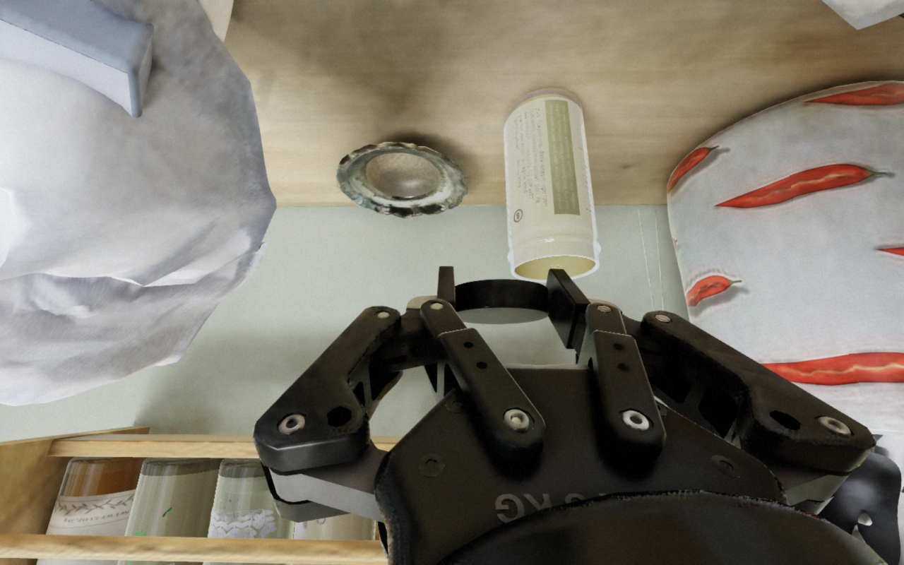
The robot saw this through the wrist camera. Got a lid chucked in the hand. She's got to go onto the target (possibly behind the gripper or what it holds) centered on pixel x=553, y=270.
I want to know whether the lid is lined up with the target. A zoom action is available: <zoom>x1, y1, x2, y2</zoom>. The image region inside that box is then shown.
<zoom>330, 120, 660, 450</zoom>
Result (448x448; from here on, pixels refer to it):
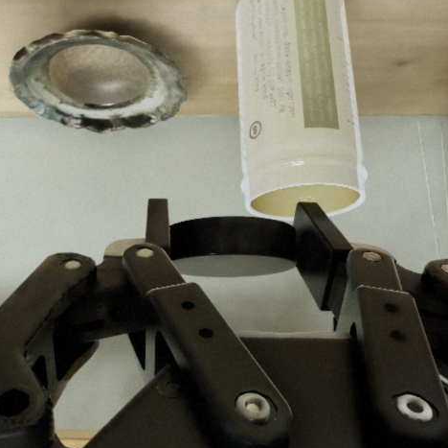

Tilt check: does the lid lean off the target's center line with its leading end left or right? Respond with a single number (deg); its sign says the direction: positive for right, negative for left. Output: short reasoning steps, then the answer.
Leading end at (227, 234)
10 mm back along its center line: (227, 260)
If it were straight, that would be at (227, 260)
The difference has a component of 0.2 px left
At about 2.69 px/mm, that's 0.2 / 2.69 = 0.1 mm
Its back end leans asin(0.1 / 10) = 1° that way, so its leading end points right
So: +1

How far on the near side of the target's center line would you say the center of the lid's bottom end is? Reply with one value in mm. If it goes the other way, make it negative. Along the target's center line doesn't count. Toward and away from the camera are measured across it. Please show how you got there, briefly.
Leading end at (227, 234), target at (303, 203)
Gap along the axis ≈ 13.0 mm
Pushed straight on, it lands at (226, 201)
Its miss has a component of 7.0 px to the near side
Scale that way ≈ 0.82 px/mm
Offset = 7.0 / 0.82 = 8.5 mm
So: +8.5

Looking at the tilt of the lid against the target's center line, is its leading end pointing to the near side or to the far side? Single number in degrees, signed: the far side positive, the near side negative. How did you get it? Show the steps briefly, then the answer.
Leading end at (227, 234)
10 mm back along its center line: (227, 260)
If it were straight, that would be at (227, 260)
The difference has a component of 0.1 px to the far side
At about 0.59 px/mm, that's 0.1 / 0.59 = 0.2 mm
Its back end leans asin(0.2 / 10) = 1° that way, so its leading end points to the near side
So: -1

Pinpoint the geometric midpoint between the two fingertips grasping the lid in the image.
(228, 221)

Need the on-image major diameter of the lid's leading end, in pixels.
135 px

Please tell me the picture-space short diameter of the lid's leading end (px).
32 px

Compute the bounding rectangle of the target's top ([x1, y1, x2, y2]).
[244, 182, 366, 220]

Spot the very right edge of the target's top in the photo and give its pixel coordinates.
(366, 200)

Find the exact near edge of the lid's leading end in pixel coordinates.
(219, 216)

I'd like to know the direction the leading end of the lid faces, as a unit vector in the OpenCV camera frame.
[0.01, -0.96, 0.27]

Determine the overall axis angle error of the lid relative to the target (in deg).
1°
